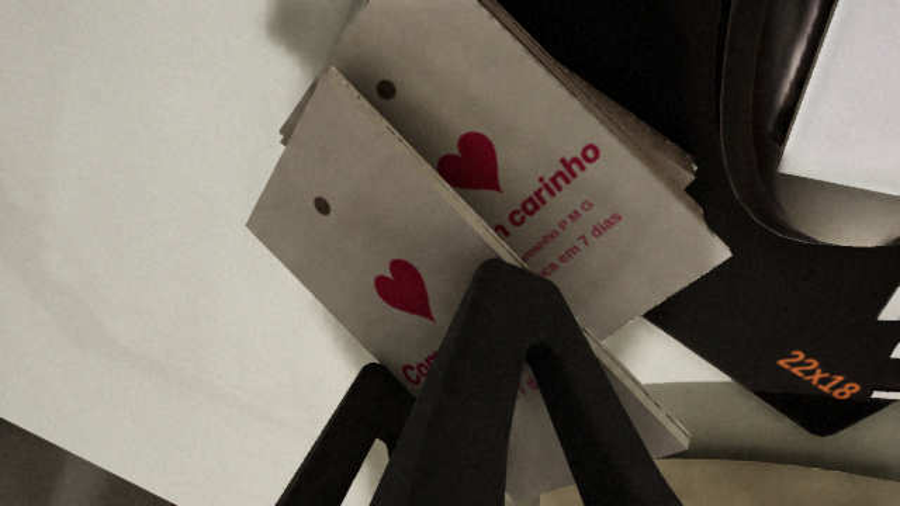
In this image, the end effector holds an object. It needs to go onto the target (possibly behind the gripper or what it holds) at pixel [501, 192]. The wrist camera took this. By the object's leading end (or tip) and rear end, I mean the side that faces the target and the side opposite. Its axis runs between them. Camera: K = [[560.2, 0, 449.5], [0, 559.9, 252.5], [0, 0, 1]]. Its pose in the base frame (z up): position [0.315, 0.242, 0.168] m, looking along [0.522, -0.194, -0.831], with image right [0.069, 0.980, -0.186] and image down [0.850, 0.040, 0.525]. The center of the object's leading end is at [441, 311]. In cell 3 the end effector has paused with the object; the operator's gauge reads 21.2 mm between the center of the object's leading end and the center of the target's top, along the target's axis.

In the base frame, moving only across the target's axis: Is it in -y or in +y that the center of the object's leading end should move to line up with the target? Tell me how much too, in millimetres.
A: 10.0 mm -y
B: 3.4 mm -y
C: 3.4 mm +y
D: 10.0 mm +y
D

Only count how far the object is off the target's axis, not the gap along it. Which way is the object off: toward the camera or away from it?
Away from the camera, 18.8 mm.

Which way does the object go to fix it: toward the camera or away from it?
Toward the camera, 18.8 mm.

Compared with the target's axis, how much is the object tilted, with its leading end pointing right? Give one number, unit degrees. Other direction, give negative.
18

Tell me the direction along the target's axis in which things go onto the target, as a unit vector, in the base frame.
[0.00, 0.00, -1.00]

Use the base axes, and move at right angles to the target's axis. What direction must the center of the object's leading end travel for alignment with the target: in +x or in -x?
-x

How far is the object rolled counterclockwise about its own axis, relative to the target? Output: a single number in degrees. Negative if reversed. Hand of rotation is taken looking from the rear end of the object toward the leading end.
3

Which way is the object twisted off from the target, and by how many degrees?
Counterclockwise, 3°

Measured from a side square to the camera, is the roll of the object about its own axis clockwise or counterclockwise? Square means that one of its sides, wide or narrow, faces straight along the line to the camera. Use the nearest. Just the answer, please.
Clockwise

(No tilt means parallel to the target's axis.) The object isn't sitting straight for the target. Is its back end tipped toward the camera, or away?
Away
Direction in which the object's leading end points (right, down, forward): [0.49, -0.49, 0.72]
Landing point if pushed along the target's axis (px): [459, 256]
